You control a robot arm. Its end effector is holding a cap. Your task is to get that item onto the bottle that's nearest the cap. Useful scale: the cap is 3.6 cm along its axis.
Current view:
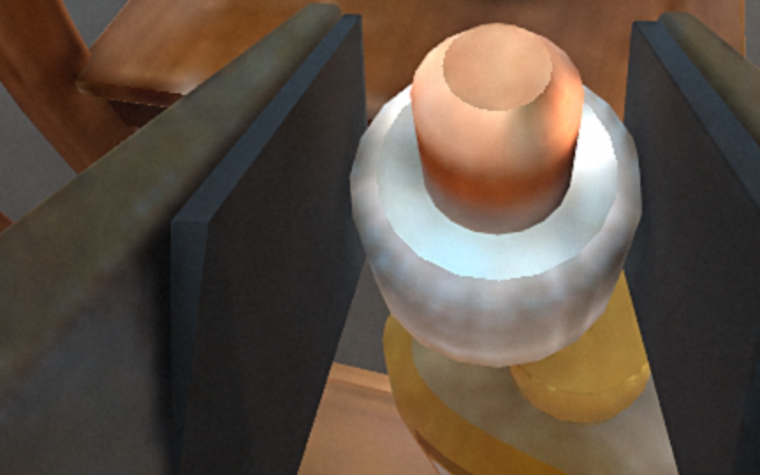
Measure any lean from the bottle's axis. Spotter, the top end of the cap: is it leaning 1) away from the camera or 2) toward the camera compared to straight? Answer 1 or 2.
2
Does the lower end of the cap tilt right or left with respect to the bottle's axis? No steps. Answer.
left
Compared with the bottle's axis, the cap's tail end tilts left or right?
right
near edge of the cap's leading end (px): [503, 367]
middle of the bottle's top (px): [580, 313]
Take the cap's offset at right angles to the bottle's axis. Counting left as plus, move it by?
-10.6 mm
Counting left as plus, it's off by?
10.6 mm
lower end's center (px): [497, 243]
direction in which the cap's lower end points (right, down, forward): [-0.03, 0.50, 0.86]
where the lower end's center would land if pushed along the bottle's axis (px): [513, 333]
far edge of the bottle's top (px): [572, 243]
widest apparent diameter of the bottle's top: 161 px
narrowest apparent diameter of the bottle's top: 148 px
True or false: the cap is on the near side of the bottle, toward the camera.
True
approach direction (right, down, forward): [0.06, 0.57, 0.82]
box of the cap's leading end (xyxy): [373, 138, 621, 366]
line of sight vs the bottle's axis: 24 degrees
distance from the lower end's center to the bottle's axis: 10.8 mm
